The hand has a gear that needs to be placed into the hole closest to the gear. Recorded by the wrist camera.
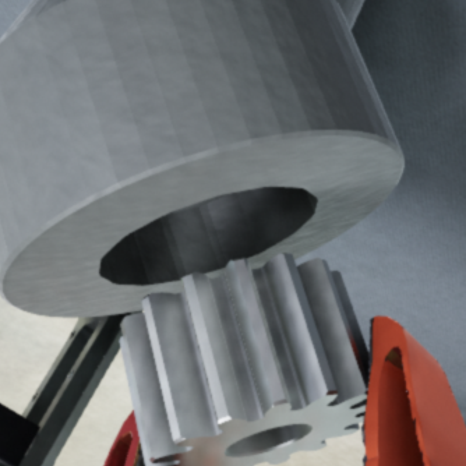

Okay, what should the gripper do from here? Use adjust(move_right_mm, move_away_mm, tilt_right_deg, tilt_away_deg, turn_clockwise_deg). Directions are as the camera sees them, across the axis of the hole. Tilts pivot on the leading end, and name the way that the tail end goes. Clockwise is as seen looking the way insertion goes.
adjust(0.4, -0.1, 3, 10, 0)
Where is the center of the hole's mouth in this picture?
(210, 240)
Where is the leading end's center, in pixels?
(232, 309)
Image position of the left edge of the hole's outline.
(101, 276)
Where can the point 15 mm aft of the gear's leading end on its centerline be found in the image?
(253, 385)
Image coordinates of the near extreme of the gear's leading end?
(216, 262)
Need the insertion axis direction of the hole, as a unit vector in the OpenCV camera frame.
[-0.33, -0.90, 0.28]
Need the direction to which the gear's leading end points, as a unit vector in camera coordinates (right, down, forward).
[-0.27, -0.86, 0.44]
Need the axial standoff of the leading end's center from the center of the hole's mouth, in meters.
0.0141
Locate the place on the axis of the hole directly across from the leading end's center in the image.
(234, 308)
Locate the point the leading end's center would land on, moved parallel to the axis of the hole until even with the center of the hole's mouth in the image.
(208, 240)
